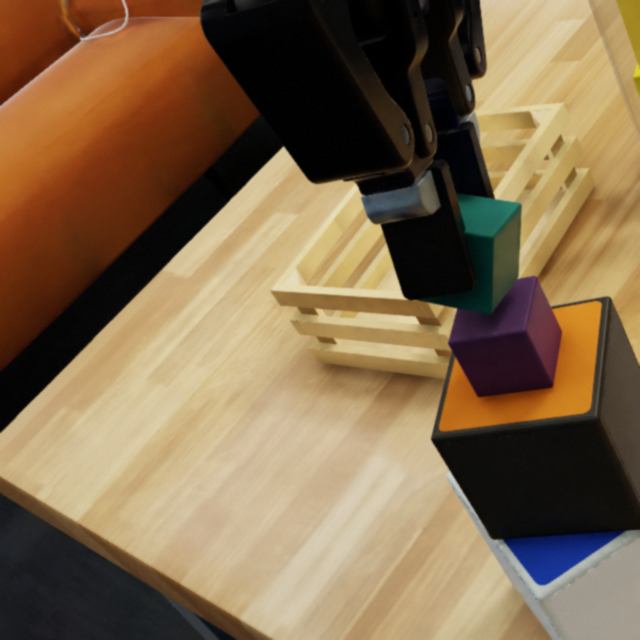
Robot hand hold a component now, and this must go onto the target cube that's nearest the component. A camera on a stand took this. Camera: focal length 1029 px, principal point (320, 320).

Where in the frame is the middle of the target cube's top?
(491, 308)
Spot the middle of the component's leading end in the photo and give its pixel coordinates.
(465, 289)
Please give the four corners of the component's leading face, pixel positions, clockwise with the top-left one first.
(442, 264), (519, 278), (490, 316), (409, 300)
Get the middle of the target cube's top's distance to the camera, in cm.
31.8 cm
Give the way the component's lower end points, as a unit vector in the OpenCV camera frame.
[0.06, 0.86, 0.50]
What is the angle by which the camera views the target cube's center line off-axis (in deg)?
53
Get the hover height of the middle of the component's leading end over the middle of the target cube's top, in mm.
10.5
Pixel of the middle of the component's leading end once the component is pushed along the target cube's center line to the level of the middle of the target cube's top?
(478, 314)
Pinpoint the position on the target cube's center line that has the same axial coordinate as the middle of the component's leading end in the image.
(479, 283)
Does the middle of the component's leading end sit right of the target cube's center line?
no
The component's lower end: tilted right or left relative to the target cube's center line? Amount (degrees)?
24° left
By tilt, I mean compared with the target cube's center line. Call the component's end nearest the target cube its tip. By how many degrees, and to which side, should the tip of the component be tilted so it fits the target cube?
24° to the right
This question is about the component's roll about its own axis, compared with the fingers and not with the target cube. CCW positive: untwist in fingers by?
+7°
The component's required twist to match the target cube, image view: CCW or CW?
CCW
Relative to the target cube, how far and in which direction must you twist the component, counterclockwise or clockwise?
Twist it 8° counterclockwise.
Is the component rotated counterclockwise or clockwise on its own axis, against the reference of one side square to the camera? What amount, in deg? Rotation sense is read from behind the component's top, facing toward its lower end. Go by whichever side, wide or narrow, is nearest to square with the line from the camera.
21° clockwise
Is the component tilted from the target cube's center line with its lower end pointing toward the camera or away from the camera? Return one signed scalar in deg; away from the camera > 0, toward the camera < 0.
-4
